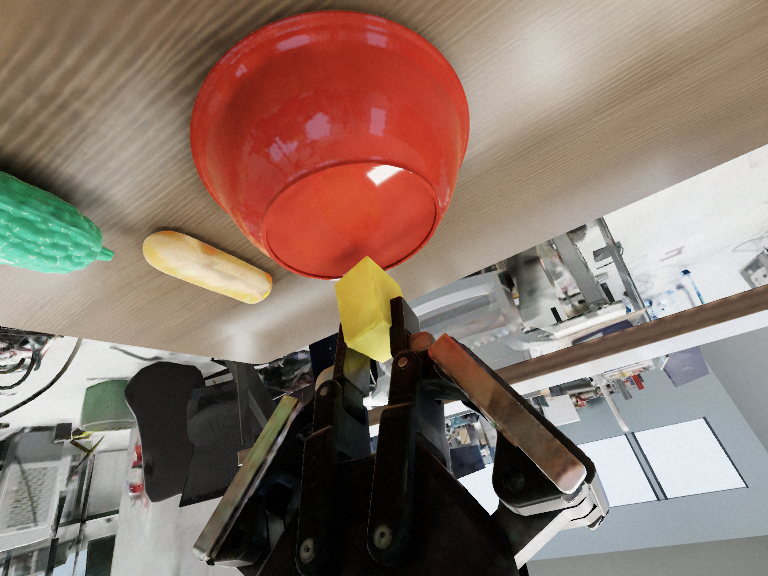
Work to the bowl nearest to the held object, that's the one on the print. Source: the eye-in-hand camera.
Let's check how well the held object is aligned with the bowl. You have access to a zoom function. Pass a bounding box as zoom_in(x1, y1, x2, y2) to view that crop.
zoom_in(290, 100, 590, 400)
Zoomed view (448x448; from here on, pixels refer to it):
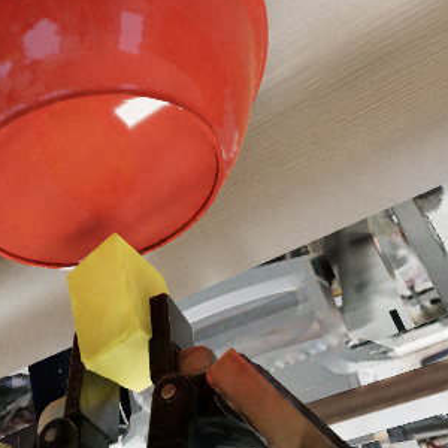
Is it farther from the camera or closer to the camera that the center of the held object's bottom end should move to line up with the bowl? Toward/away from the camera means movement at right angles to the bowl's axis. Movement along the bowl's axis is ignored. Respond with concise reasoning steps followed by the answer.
Leading end at x=117, y=275, bowl at x=96, y=197
Gap along the axis ≈ 21.9 mm
Pushed straight on, it lands at x=106, y=228
Its miss has a component of 32.4 px farther from the camera
Scale that way ≈ 1.53 px/mm
Offset = 32.4 / 1.53 = 21.2 mm
=> Closer
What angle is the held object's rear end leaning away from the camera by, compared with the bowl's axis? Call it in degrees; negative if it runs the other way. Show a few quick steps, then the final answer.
Leading end at x=117, y=275
30 mm back along its center line: x=133, y=346
If it were straight, that would be at x=132, y=348
The difference has a component of 2.0 px closer to the camera
At about 0.97 px/mm, that's 2.0 / 0.97 = 2.1 mm
Its rear end leans asin(2.1 / 30) = 4° that way, so its leading end points farther from the camera
=> -4
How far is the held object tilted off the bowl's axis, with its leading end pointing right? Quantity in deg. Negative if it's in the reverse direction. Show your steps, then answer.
Leading end at x=117, y=275
30 mm back along its center line: x=133, y=346
If it were straight, that would be at x=132, y=348
The difference has a component of 0.9 px right
At about 2.84 px/mm, that's 0.9 / 2.84 = 0.3 mm
Its rear end leans asin(0.3 / 30) = 1° that way, so its leading end points left
=> -1
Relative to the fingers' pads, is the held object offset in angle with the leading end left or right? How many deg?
Left, 1°
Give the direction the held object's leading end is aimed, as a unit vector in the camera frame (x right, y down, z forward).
[-0.22, -0.83, 0.51]
